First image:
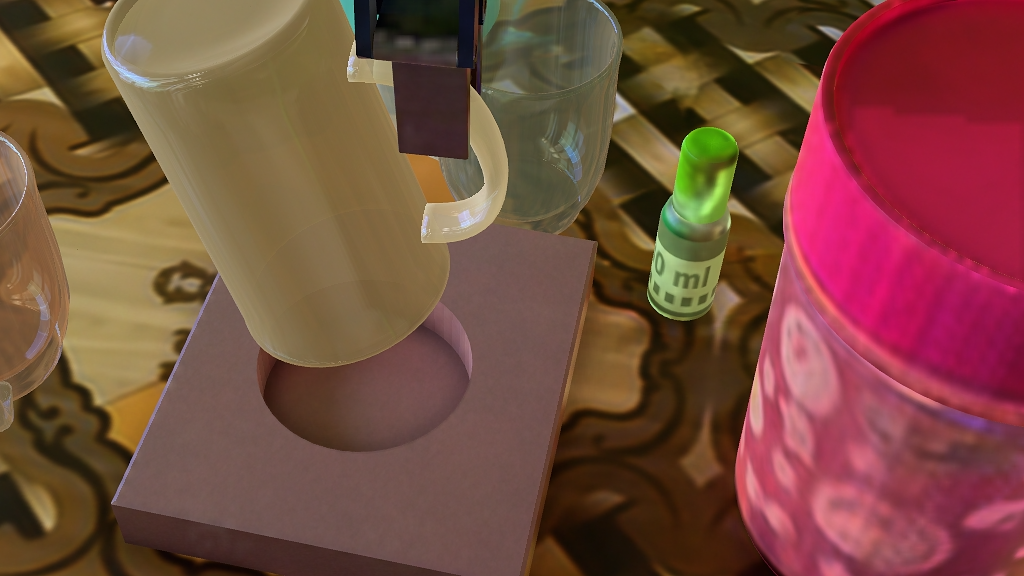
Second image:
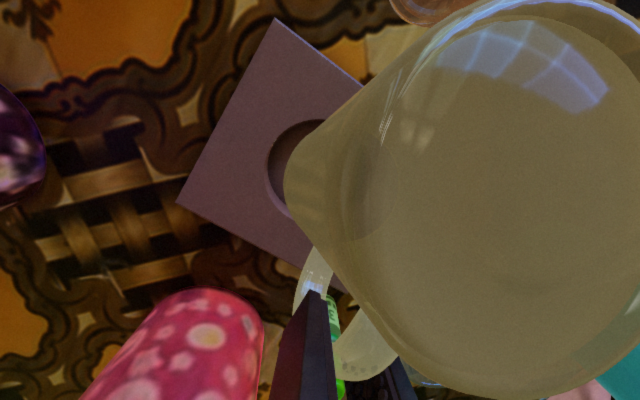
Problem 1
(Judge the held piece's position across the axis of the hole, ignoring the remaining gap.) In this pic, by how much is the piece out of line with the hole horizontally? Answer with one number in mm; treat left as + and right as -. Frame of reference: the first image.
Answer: +4.1 mm
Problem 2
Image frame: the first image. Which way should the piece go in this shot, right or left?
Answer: It should go right.
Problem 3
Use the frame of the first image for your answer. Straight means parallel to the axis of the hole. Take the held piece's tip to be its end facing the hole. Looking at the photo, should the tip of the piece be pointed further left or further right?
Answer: It should be pointed further left.
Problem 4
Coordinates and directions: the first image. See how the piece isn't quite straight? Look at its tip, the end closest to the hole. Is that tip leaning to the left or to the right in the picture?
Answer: Right
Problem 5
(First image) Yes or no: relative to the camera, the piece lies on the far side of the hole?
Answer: Yes
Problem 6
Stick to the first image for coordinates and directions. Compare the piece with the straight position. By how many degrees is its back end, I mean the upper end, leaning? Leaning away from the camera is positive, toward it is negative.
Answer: +4°
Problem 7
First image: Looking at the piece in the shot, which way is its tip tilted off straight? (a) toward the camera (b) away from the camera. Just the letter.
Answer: a
